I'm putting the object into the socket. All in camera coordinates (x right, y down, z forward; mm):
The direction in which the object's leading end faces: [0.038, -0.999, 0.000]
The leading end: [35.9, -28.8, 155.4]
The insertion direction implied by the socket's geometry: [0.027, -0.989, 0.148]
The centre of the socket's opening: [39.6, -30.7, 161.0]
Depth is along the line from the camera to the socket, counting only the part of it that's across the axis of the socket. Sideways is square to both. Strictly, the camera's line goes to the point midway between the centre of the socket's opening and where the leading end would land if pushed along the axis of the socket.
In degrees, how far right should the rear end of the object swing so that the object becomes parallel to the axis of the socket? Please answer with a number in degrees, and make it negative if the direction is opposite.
+3
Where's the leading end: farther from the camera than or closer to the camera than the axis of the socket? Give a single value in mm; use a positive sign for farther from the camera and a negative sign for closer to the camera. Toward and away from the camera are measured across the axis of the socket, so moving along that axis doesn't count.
-6
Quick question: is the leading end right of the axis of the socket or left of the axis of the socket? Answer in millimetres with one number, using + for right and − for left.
-2
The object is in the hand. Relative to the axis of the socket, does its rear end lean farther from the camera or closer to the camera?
Farther
